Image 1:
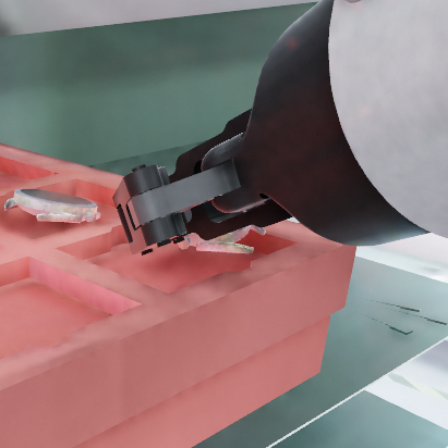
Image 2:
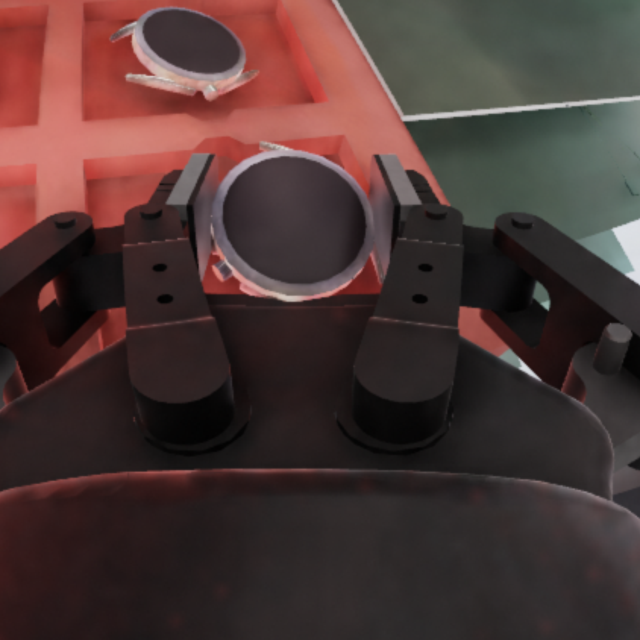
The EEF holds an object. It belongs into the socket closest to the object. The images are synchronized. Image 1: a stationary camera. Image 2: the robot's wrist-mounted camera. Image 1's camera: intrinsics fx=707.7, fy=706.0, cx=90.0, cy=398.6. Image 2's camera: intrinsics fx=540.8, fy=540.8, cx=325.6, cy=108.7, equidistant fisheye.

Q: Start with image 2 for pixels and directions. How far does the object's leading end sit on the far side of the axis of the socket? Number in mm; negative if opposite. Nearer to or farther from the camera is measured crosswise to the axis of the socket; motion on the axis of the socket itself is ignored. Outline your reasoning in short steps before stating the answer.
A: Image 2: leading end at (289, 233), socket at (245, 239)
Image 1: leading end at (199, 233), socket at (177, 245)
Let g be the gap along the axis, d the offset away from image 2's camera, and s the offset to the right in image 2
s ≈ 12.1 mm
In image 2 it looks 4.2 mm out along the axis: 0.54 g + 0.84 d - 0.06 s = 4.2
In image 1 it looks 6.3 mm out along the axis: 0.94 g + 0.31 d + 0.12 s = 6.3
Solving: g = 4.1 mm, d = 3.2 mm
Answer: 3.2

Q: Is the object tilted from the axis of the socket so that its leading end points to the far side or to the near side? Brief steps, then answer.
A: Leading end at (289, 233)
10 mm back along its center line: (295, 217)
If it were straight, that would be at (295, 213)
The difference has a component of 3.2 px to the near side
At about 2.91 px/mm, that's 3.2 / 2.91 = 1.1 mm
Its tail end leans asin(1.1 / 10) = 6° that way, so its leading end points to the far side
Answer: far side

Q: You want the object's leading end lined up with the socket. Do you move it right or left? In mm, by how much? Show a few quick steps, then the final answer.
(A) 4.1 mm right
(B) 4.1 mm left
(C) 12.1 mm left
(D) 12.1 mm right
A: Leading end at (289, 233), socket at (245, 239)
Gap along the axis ≈ 4.0 mm
Pushed straight in, it lands at (287, 240)
Its miss has a component of 41.3 px right
Scale that way ≈ 3.41 px/mm
Offset = 41.3 / 3.41 = 12.1 mm
Answer: C

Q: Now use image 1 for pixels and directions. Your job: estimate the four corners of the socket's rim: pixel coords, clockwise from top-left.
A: (48, 246), (178, 207), (306, 245), (175, 297)

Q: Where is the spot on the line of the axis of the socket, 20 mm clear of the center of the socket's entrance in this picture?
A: (179, 203)

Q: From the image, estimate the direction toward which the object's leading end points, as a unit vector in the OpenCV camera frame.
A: [-0.04, 0.79, 0.61]

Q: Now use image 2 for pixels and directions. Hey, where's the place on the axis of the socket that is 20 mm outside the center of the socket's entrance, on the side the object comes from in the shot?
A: (252, 199)

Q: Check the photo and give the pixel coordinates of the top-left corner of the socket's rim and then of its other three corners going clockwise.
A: (81, 149), (341, 125), (436, 327), (106, 399)

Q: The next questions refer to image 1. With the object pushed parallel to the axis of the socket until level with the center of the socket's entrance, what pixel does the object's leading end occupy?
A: (198, 241)

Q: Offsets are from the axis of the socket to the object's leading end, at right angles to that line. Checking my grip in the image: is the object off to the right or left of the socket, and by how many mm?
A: Right, 9.9 mm

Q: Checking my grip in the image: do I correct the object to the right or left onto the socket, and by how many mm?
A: Left, 9.9 mm
